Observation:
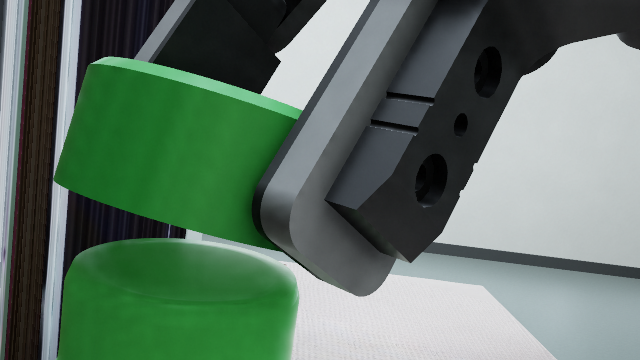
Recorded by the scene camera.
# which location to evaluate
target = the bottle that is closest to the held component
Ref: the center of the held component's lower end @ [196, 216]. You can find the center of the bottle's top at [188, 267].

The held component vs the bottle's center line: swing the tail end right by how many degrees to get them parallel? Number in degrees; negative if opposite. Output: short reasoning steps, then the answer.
Lower end at [196, 216]
10 mm back along its center line: [215, 150]
If it were straight, that would be at [204, 148]
The difference has a component of 12.1 px right
At about 6.98 px/mm, that's 12.1 / 6.98 = 1.7 mm
Its tail end leans asin(1.7 / 10) = 10° that way, so its lower end points left
=> -10
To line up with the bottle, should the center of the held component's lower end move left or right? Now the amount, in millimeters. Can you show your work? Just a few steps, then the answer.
Lower end at [196, 216], bottle at [188, 267]
Gap along the axis ≈ 8.0 mm
Pushed straight on, it lands at [190, 268]
Its miss has a component of 1.6 px right
Scale that way ≈ 6.85 px/mm
Offset = 1.6 / 6.85 = 0.2 mm
=> 0.2 mm left
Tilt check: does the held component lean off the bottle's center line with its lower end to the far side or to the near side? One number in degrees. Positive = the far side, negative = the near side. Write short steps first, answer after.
Lower end at [196, 216]
10 mm back along its center line: [215, 150]
If it were straight, that would be at [204, 148]
The difference has a component of 1.1 px to the far side
At about 0.81 px/mm, that's 1.1 / 0.81 = 1.4 mm
Its tail end leans asin(1.4 / 10) = 8° that way, so its lower end points to the near side
=> -8
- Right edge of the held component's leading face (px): [324, 251]
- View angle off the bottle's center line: 72 deg
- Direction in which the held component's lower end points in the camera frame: [-0.28, 0.96, -0.03]
